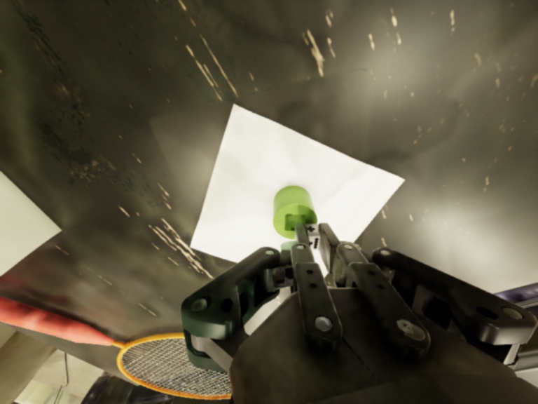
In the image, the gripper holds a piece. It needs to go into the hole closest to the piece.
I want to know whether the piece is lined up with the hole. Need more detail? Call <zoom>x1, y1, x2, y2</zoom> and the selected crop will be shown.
<zoom>260, 180, 360, 280</zoom>
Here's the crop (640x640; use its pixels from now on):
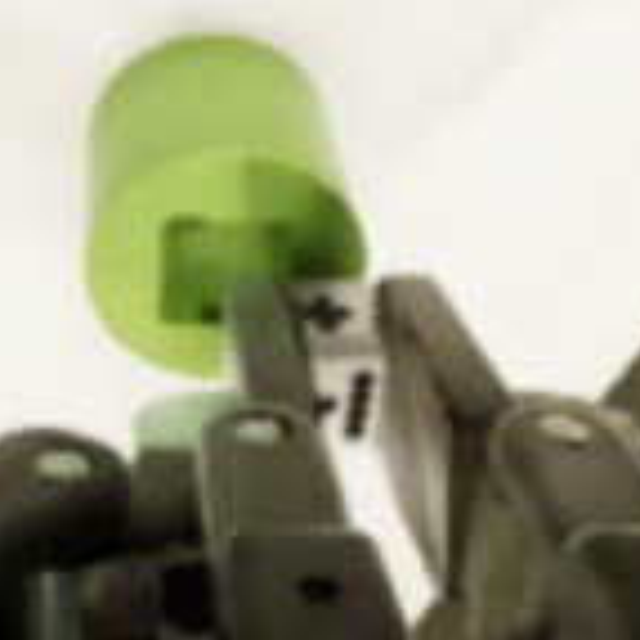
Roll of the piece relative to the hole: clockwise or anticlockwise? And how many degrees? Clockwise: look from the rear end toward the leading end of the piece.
1° clockwise
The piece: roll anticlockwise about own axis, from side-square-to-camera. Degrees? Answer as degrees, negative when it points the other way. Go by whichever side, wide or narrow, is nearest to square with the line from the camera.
-17
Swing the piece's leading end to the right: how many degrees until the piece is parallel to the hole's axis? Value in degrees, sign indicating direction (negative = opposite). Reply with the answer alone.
1
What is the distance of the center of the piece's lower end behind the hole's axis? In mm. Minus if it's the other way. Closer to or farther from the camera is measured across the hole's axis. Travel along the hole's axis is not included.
8
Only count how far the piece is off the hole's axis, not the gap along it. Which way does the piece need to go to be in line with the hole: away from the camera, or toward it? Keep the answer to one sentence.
It needs to go toward the camera.
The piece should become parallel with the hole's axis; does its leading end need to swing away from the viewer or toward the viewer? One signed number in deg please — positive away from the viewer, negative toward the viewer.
0
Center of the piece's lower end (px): (308, 324)
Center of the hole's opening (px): (225, 273)
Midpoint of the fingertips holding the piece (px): (323, 348)
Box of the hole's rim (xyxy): [157, 217, 296, 327]
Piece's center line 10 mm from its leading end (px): (320, 374)
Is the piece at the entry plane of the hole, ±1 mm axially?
No
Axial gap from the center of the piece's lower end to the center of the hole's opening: 3 mm
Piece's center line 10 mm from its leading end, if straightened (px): (319, 374)
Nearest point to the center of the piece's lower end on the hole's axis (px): (226, 285)
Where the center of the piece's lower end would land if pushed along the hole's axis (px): (306, 311)
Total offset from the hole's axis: 13 mm
